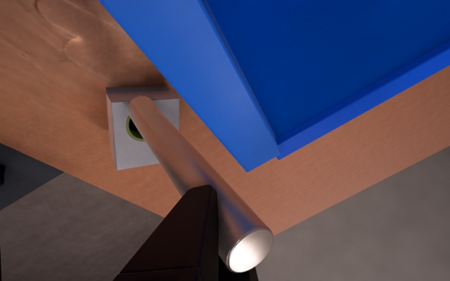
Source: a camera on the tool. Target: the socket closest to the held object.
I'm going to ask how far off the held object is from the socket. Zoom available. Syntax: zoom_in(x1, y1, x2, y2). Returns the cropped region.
zoom_in(70, 50, 180, 160)
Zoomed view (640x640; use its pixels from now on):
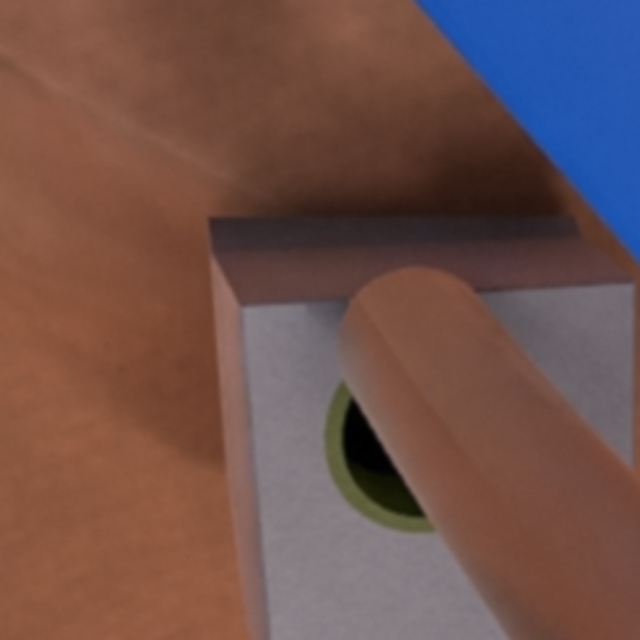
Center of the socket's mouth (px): (435, 431)
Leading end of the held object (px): (409, 336)
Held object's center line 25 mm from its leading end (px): (468, 412)
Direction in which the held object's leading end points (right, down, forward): [-0.48, -0.42, 0.77]
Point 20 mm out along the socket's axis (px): (475, 487)
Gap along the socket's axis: 0.66 cm
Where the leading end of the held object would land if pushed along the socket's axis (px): (397, 320)

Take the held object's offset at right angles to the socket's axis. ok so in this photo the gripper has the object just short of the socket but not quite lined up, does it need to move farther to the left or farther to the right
farther to the right

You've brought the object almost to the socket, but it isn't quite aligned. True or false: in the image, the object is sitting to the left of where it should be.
True

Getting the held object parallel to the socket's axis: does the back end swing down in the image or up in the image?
Up

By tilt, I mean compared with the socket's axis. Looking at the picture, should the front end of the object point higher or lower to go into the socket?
lower

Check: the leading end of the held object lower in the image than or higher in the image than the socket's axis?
Higher

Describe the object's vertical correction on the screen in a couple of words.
Move it down

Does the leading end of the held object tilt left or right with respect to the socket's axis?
Left

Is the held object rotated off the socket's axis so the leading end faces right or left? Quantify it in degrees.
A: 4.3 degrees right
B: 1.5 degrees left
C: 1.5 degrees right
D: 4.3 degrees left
B
